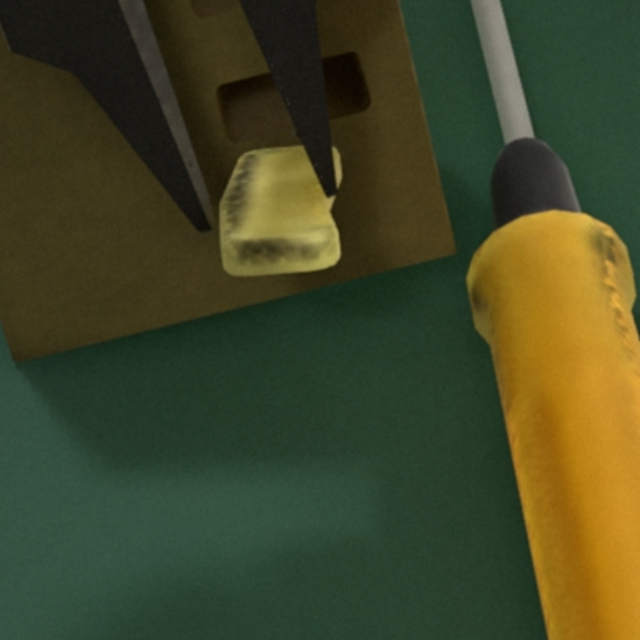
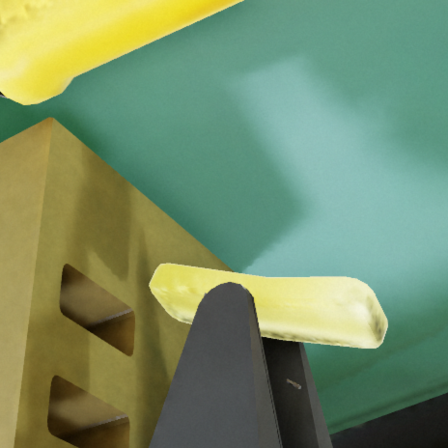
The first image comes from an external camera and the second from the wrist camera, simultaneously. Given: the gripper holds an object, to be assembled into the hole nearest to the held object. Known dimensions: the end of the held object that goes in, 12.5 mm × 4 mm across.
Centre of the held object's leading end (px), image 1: (289, 161)
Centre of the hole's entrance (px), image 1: (293, 97)
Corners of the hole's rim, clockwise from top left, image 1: (212, 86), (359, 49), (373, 109), (228, 145)
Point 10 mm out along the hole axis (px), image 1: (306, 149)
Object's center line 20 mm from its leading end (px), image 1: (279, 214)
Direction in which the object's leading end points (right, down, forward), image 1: [0.15, -0.28, 0.95]
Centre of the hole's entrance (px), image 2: (99, 311)
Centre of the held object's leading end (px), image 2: (162, 292)
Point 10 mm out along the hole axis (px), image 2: (151, 291)
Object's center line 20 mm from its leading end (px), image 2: (278, 306)
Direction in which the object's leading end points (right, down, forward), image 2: [-0.83, -0.11, 0.54]
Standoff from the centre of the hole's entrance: 10.4 mm
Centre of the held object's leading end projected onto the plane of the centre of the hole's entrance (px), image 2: (108, 312)
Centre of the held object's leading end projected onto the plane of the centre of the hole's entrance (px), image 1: (276, 108)
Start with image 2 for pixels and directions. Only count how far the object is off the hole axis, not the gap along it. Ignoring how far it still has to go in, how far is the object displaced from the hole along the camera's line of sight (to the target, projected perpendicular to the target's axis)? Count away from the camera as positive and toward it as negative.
+2.3 mm
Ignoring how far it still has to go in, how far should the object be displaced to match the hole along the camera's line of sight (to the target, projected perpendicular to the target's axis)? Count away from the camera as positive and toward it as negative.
-2.3 mm
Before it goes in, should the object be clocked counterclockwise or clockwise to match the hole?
counterclockwise
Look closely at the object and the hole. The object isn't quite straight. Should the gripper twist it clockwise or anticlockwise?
anticlockwise
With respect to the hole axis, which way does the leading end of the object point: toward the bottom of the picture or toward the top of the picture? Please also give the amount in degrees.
21.9° up
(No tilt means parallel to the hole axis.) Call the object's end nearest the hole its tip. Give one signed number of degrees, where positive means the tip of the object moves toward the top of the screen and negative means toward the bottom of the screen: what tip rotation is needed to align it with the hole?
-21.9
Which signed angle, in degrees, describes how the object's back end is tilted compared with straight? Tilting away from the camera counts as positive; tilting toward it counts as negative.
-8.9°
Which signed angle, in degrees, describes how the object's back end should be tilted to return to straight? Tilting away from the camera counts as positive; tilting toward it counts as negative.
+8.9°
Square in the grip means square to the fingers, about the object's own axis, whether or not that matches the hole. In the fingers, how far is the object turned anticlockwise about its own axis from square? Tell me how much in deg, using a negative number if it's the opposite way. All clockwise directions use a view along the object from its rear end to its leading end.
-10.8
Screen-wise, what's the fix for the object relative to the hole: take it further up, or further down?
Take it further up on the screen.
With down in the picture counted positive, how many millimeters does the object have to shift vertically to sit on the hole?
-0.7 mm
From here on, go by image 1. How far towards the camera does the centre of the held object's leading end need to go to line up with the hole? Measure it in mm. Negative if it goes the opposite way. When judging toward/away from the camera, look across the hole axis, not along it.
0.9
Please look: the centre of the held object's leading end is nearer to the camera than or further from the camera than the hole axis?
Further
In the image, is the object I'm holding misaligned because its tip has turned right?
Yes
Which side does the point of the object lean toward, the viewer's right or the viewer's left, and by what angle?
The viewer's right, 7.1°
